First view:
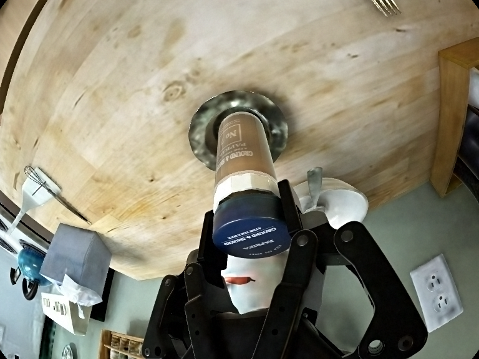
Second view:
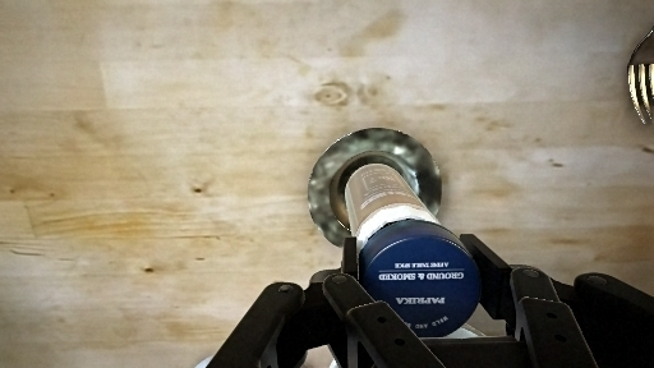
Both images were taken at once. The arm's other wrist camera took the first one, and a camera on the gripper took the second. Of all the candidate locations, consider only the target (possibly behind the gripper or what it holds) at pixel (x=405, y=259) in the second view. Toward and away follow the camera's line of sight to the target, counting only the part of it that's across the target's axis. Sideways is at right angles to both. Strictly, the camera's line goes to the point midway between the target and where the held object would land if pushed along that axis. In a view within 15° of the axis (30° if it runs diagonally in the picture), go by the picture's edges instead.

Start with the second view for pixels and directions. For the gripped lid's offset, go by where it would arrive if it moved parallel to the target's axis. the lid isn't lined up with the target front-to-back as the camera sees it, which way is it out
back, away from the camera
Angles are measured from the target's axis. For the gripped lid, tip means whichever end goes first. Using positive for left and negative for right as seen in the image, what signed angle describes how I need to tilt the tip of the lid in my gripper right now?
2°
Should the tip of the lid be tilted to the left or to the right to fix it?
The tip should be tilted to the left.
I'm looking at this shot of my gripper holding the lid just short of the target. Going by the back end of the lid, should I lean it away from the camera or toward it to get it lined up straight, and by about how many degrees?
Away from the camera, 3°
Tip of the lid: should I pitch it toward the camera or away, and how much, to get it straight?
Toward, 3°
